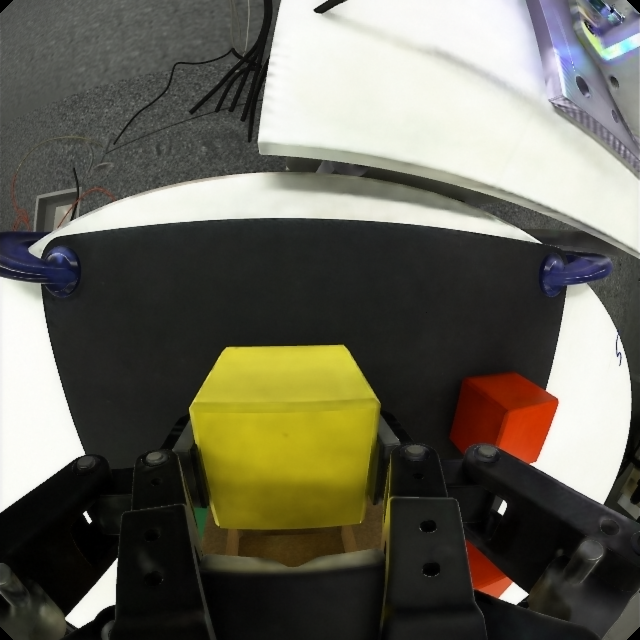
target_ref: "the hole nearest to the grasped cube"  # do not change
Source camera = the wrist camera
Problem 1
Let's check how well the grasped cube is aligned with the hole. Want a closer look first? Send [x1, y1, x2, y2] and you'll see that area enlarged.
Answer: [100, 250, 490, 640]
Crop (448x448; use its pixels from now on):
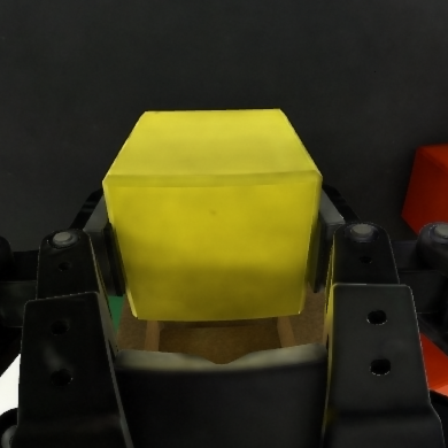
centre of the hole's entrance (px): (219, 342)
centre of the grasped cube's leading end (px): (216, 268)
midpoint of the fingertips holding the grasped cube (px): (213, 194)
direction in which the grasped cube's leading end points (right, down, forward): [-0.01, 0.97, 0.22]
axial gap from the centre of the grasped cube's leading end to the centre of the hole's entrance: 25.3 mm
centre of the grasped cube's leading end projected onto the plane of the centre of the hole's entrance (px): (218, 312)

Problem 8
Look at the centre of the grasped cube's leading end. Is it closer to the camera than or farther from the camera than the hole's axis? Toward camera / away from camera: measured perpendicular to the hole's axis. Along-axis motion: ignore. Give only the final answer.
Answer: farther

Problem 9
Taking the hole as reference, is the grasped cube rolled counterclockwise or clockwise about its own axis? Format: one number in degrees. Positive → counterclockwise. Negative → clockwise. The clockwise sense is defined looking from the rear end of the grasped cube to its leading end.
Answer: -1

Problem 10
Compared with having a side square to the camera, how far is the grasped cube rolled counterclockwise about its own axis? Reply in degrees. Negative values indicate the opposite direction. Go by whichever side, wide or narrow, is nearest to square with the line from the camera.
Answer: -1

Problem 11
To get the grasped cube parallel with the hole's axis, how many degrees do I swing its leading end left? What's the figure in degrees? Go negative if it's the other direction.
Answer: 1
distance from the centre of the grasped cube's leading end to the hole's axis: 14.3 mm
